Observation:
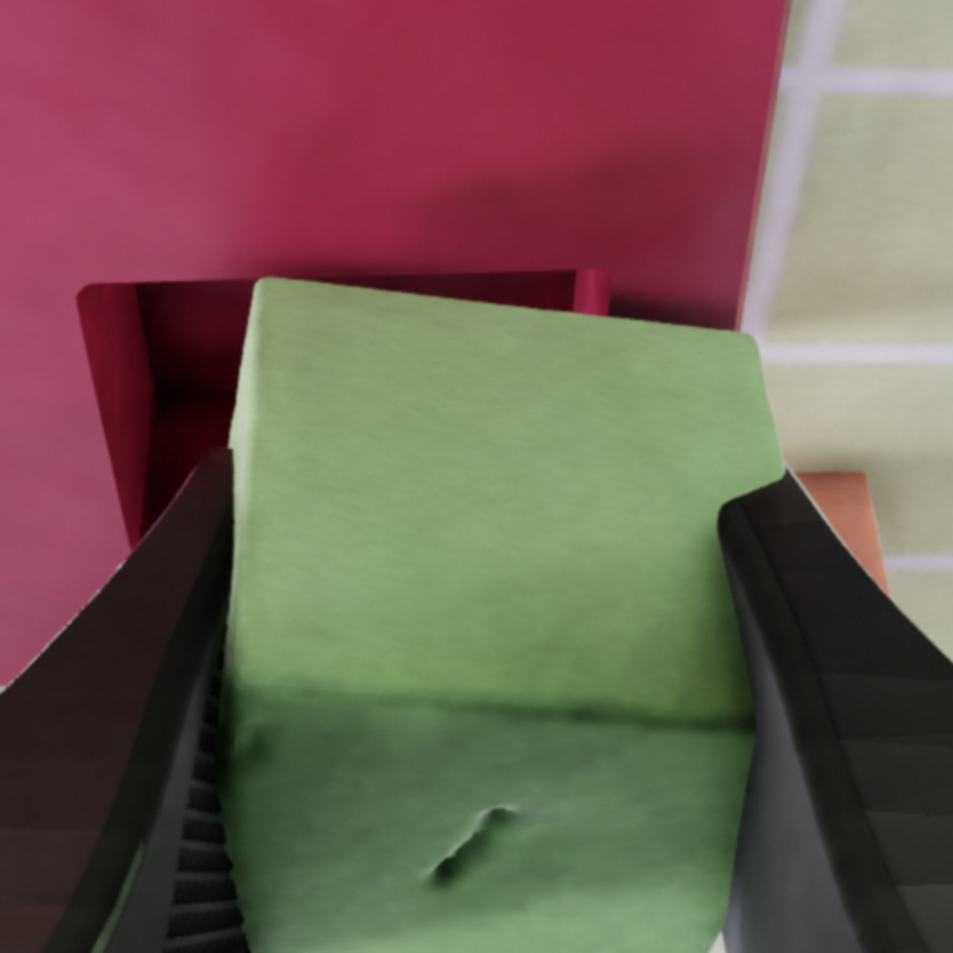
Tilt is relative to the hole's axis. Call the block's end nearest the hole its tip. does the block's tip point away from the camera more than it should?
yes
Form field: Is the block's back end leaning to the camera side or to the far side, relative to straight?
The back end leans 5° to the camera side.
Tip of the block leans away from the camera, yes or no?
Yes
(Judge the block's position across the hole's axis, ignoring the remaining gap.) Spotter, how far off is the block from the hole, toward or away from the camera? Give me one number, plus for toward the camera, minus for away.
+5.5 mm
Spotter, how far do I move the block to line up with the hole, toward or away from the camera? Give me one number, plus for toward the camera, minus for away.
-5.5 mm
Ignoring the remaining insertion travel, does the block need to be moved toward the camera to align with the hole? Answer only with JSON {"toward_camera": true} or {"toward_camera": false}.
{"toward_camera": false}
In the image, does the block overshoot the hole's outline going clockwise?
Yes.
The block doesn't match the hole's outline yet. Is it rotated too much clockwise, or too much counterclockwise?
It's rotated too much clockwise.
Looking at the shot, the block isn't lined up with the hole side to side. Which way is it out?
Right
